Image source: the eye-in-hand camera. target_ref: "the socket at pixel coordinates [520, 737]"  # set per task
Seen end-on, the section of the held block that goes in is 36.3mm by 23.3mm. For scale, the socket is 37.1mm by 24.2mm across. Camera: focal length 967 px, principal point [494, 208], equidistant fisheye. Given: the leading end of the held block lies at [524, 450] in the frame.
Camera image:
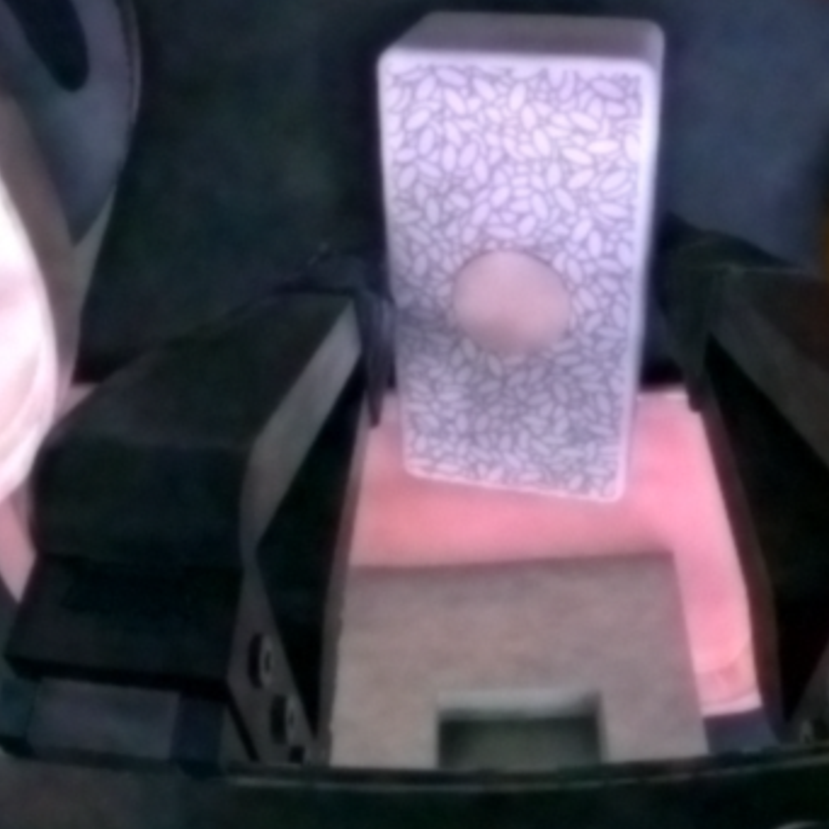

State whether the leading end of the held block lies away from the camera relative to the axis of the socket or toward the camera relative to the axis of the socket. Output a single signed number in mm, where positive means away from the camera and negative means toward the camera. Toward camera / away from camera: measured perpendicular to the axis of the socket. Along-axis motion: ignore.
19
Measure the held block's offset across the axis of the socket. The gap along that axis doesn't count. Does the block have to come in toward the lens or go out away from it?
in
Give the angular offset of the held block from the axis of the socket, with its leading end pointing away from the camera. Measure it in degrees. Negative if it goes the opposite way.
-10
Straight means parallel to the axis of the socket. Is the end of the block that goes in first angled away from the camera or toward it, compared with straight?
toward
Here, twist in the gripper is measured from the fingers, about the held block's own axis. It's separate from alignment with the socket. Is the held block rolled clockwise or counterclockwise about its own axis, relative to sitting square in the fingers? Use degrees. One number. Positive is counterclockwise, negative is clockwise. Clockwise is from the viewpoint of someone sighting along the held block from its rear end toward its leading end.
-13
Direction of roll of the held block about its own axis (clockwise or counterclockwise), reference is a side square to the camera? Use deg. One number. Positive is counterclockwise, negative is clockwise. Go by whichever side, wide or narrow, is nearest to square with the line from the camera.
-10
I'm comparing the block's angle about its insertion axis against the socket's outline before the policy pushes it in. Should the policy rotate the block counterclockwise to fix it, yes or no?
Yes.
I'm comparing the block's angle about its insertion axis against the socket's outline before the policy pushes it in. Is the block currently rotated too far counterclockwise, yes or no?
No.
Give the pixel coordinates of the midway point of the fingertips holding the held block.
[524, 240]
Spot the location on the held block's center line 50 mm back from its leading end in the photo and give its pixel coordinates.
[524, 174]
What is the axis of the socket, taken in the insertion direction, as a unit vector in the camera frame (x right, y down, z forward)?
[0.01, 0.82, 0.57]
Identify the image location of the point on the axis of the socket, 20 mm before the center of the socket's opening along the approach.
[521, 697]
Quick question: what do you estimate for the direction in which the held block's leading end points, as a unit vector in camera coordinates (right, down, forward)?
[0.02, 0.91, 0.42]
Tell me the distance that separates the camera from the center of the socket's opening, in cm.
21.8 cm
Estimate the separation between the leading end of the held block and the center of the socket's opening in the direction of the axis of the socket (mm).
76 mm
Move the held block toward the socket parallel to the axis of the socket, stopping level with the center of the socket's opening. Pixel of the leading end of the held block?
[520, 664]
